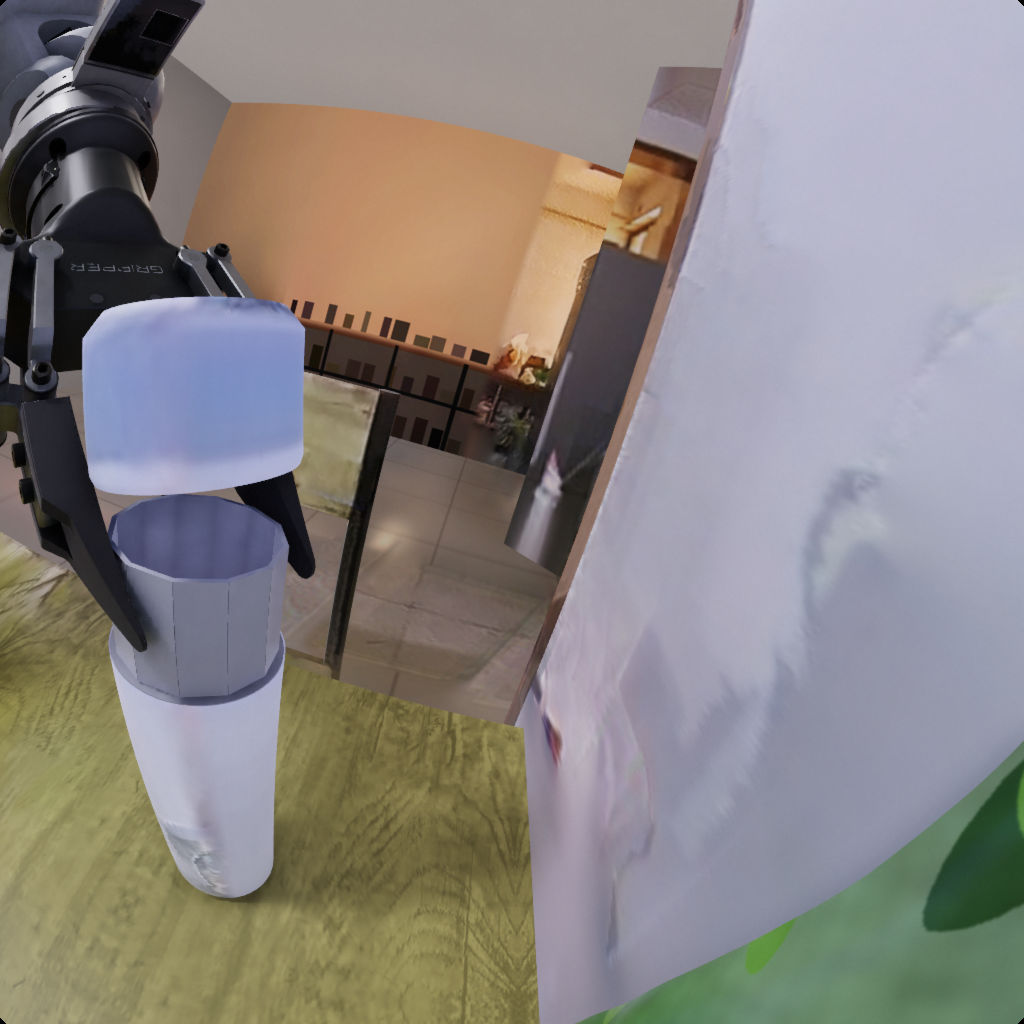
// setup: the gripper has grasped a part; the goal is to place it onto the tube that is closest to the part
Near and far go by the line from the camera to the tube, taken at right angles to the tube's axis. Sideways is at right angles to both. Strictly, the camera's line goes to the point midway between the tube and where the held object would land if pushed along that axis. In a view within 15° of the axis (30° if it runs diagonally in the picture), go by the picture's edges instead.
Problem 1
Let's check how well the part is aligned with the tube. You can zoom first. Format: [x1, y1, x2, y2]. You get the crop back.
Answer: [20, 260, 500, 740]
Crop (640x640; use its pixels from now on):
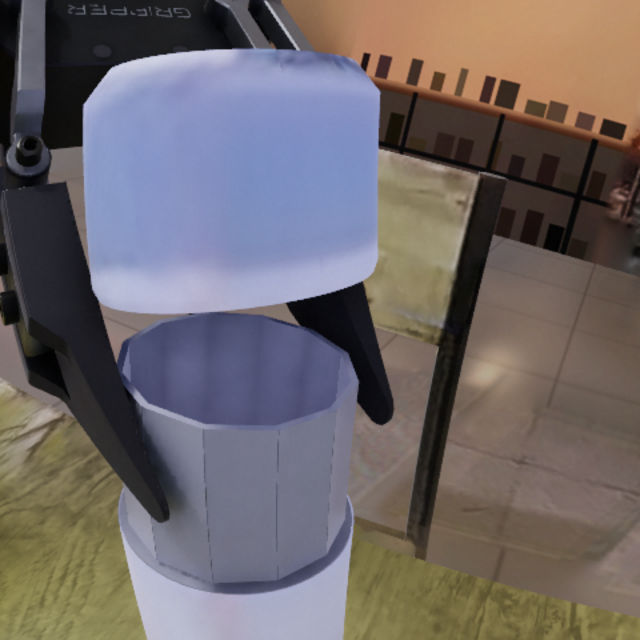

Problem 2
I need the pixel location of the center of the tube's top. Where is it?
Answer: (236, 362)

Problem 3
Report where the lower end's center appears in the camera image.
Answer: (235, 276)

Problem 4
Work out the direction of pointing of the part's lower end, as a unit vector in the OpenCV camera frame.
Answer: [-0.07, 0.96, 0.28]

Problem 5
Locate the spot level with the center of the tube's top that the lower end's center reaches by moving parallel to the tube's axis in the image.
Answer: (229, 357)

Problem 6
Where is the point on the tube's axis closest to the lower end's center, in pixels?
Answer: (242, 280)

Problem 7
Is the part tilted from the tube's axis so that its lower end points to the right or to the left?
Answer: Right

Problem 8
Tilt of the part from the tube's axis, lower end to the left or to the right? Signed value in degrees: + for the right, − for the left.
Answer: 10

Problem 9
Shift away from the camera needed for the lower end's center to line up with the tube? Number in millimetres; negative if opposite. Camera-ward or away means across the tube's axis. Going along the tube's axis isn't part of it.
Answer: -1.7

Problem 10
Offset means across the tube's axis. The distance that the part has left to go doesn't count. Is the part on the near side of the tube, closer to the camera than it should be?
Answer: No

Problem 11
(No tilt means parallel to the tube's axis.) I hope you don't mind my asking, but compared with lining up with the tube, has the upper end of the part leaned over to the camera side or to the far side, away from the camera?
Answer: Far side

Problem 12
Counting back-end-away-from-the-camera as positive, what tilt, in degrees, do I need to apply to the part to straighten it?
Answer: -9 degrees
